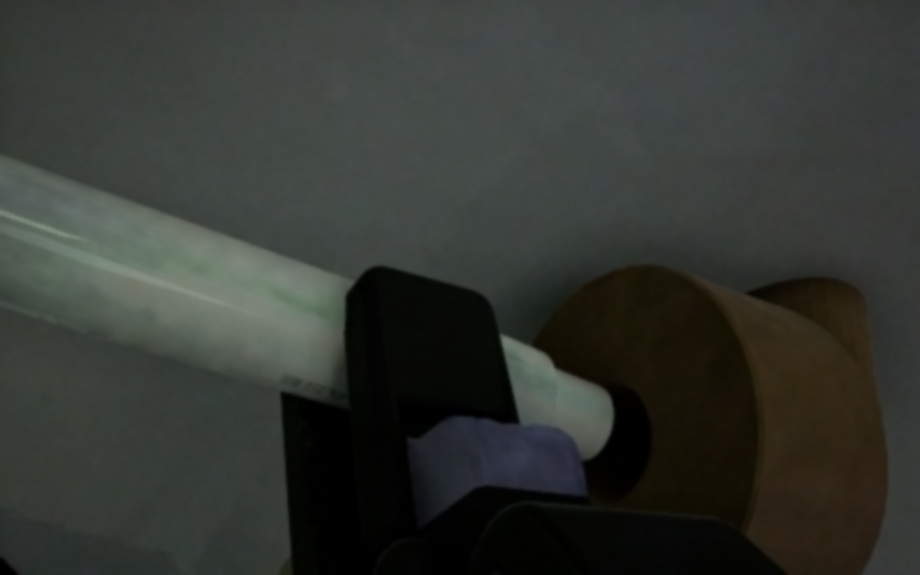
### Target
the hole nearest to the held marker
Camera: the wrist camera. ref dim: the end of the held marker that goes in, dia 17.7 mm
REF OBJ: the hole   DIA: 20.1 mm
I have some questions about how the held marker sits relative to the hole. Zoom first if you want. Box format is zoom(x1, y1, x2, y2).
zoom(220, 15, 780, 575)
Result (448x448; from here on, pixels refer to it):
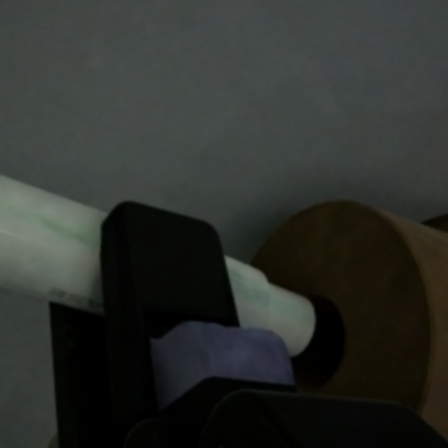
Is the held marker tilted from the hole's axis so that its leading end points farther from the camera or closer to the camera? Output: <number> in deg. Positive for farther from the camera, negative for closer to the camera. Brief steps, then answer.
If it were straight, the held marker would be seen about 49° from end-on
It's seen about 53° from end-on
Its tail end leans 53 - 49 = 4° farther from the camera, so its leading end points closer to the camera
So: -4
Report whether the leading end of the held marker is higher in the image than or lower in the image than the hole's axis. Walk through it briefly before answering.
Leading end at [296, 327], hole at [309, 341]
Gap along the axis ≈ 2.2 mm
Pushed straight in, it lands at [304, 328]
Its miss has a component of 11.7 px up in the image
Scale that way ≈ 4.77 px/mm
Offset = 11.7 / 4.77 = 2.5 mm
So: Higher
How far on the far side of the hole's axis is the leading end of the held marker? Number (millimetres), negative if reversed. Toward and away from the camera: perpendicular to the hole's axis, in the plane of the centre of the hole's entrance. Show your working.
Leading end at [296, 327], hole at [309, 341]
Gap along the axis ≈ 2.2 mm
Pushed straight in, it lands at [304, 328]
Its miss has a component of 7.7 px farther from the camera
Scale that way ≈ 3.22 px/mm
Offset = 7.7 / 3.22 = 2.4 mm
So: 2.4
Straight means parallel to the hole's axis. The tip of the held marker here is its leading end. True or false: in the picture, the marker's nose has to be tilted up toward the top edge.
True
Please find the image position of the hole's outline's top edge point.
[318, 294]
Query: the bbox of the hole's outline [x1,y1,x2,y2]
[278, 294, 344, 390]
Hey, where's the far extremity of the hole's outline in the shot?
[279, 335]
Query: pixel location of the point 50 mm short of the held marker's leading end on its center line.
[81, 257]
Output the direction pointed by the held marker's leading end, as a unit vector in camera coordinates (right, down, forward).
[0.84, 0.32, 0.44]
